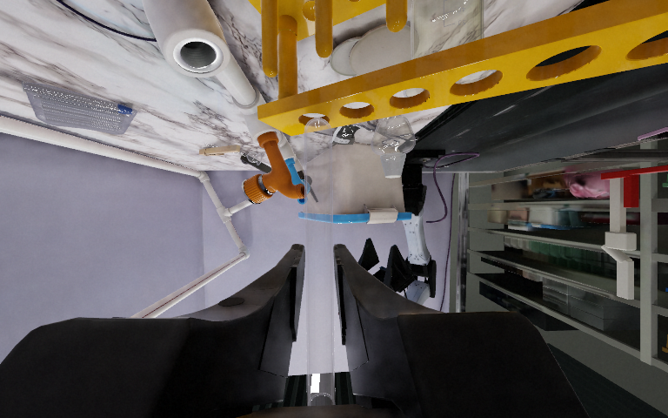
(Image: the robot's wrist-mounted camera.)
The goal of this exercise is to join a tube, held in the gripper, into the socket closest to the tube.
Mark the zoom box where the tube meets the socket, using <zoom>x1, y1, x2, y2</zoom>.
<zoom>250, 100, 380, 230</zoom>
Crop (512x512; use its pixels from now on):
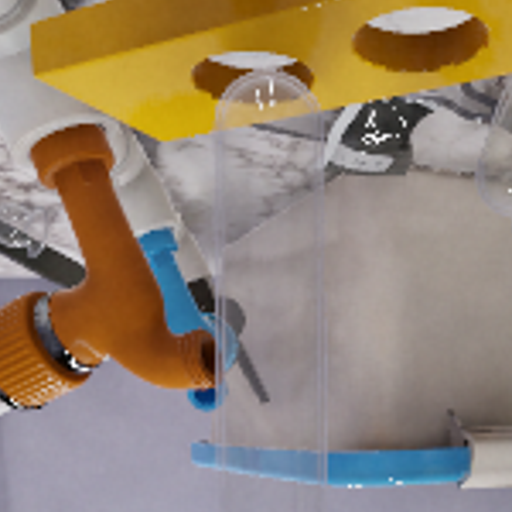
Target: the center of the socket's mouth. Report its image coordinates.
(253, 80)
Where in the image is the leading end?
(268, 74)
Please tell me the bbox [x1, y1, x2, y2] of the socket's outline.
[191, 52, 312, 103]
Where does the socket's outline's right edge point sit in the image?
(314, 81)
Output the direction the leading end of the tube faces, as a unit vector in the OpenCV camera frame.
[-0.01, -1.00, 0.00]
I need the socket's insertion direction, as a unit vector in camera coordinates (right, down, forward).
[-0.01, -1.00, -0.01]
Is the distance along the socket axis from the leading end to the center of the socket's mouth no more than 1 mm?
Yes
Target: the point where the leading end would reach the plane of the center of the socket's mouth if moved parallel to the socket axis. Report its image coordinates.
(268, 72)
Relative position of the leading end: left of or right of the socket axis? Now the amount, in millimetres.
Right, 2.7 mm
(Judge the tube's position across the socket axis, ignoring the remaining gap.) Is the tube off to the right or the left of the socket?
It's off to the right.
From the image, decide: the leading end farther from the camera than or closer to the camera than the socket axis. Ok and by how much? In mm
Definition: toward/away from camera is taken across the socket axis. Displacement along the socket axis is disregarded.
Closer, 3.3 mm
